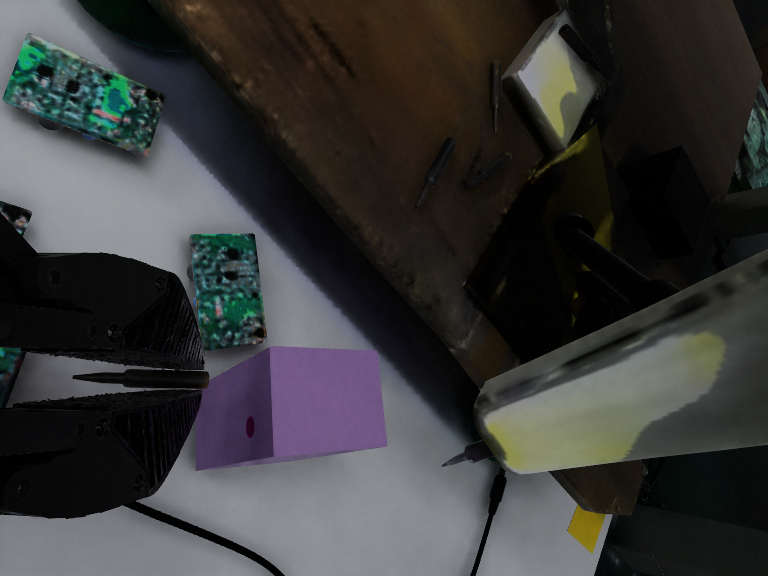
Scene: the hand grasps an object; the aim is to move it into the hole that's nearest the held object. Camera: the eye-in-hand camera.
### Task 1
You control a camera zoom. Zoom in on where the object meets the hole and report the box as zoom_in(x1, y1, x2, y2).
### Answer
zoom_in(110, 300, 270, 460)
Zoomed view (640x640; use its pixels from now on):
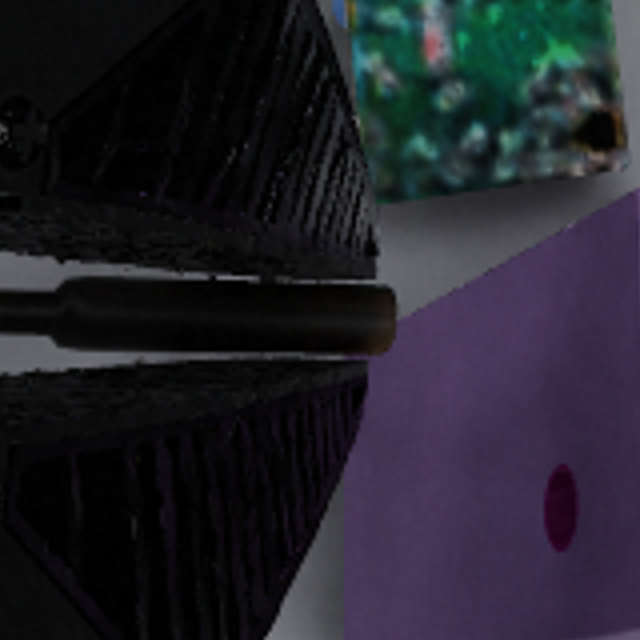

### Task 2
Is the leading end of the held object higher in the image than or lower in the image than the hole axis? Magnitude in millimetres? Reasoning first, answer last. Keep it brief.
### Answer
Leading end at (386, 320), hole at (561, 508)
Gap along the axis ≈ 16.6 mm
Pushed straight in, it lands at (551, 320)
Its miss has a component of 188.0 px toward the top of the picture
Scale that way ≈ 10.28 px/mm
Offset = 188.0 / 10.28 = 18.3 mm
So: Higher, 18.3 mm

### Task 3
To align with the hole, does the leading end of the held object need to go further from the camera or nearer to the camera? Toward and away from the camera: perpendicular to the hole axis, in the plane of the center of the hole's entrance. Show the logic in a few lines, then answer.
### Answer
Leading end at (386, 320), hole at (561, 508)
Gap along the axis ≈ 16.6 mm
Pushed straight in, it lands at (551, 320)
Its miss has a component of 15.8 px further from the camera
Scale that way ≈ 3.97 px/mm
Offset = 15.8 / 3.97 = 4.0 mm
So: Nearer
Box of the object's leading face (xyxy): [375, 284, 398, 355]
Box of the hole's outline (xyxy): [546, 469, 576, 547]
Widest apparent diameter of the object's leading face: 71 px
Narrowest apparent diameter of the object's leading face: 22 px
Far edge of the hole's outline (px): (546, 507)
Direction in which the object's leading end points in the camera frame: [0.80, 0.13, 0.58]
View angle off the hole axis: 67°
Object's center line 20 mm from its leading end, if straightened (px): (165, 319)
